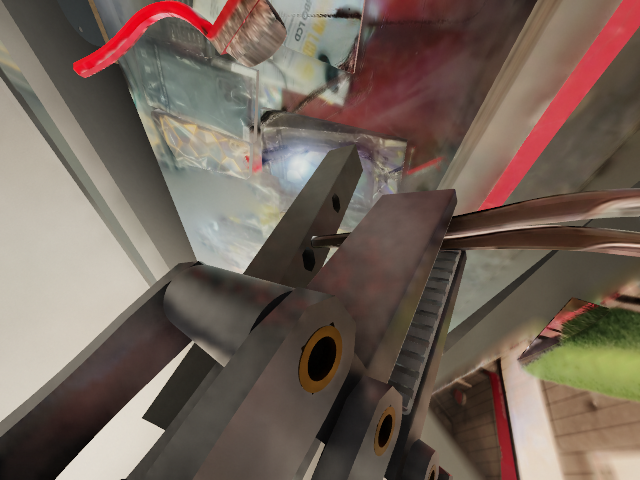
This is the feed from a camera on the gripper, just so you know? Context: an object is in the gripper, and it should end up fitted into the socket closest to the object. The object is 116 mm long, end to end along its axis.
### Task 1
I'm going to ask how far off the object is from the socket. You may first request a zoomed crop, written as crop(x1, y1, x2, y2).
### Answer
crop(280, 180, 390, 290)
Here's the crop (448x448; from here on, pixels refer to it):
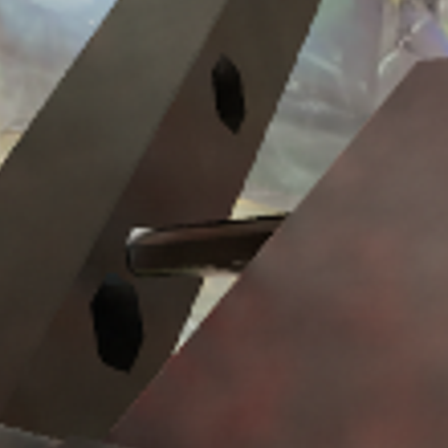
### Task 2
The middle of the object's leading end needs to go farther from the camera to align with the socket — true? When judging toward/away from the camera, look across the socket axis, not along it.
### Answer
No
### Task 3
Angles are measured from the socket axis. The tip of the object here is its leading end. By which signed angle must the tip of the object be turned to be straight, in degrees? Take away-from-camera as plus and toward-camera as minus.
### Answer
-5.1°
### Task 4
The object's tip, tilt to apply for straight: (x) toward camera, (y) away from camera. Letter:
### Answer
x
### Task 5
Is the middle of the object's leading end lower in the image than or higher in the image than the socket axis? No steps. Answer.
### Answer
Higher
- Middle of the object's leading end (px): (136, 253)
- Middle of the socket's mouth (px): (118, 322)
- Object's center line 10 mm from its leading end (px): (217, 248)
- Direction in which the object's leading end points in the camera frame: [-0.83, 0.05, 0.55]
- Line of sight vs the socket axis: 59.1°
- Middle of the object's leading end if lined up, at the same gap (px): (131, 322)
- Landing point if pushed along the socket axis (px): (124, 254)
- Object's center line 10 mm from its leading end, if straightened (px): (221, 247)
